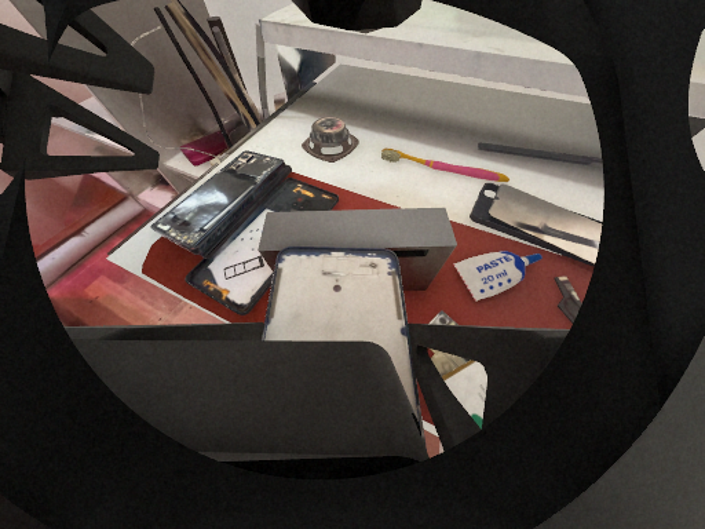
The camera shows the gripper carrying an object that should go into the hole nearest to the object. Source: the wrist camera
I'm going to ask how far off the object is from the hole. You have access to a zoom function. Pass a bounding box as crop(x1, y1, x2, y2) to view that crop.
crop(140, 120, 470, 450)
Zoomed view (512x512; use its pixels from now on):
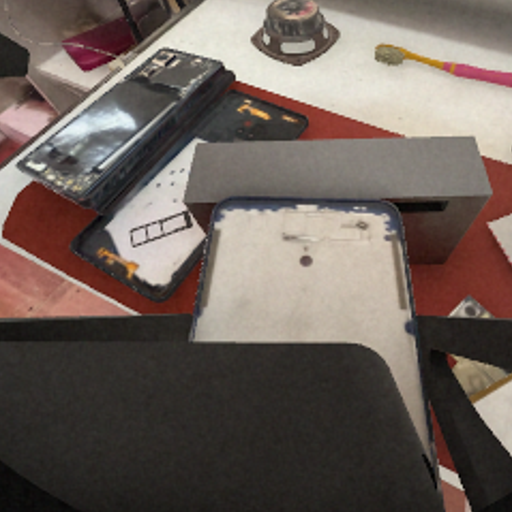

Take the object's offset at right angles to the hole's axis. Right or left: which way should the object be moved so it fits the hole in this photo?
right

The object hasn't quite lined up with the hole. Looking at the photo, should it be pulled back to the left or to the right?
It should be pulled back to the right.

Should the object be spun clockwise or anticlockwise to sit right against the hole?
anticlockwise

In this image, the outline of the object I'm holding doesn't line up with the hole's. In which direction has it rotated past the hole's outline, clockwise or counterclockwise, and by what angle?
Clockwise, 5°.

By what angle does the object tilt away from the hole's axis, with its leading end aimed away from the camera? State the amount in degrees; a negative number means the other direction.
1

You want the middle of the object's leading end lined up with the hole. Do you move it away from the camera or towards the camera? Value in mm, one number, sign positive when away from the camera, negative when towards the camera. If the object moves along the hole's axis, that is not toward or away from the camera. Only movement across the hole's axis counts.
17.0

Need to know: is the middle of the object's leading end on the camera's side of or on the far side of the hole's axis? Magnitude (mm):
camera's side, 17.0 mm

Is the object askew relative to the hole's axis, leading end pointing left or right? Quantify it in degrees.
0°
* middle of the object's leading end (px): [308, 201]
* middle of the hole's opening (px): [364, 208]
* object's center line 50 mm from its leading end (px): [306, 318]
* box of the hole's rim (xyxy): [281, 200, 450, 216]
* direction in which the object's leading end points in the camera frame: [-0.02, -0.86, 0.51]
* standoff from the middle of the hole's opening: 6.3 mm
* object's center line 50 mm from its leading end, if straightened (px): [307, 319]
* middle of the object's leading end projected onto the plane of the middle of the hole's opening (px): [308, 190]
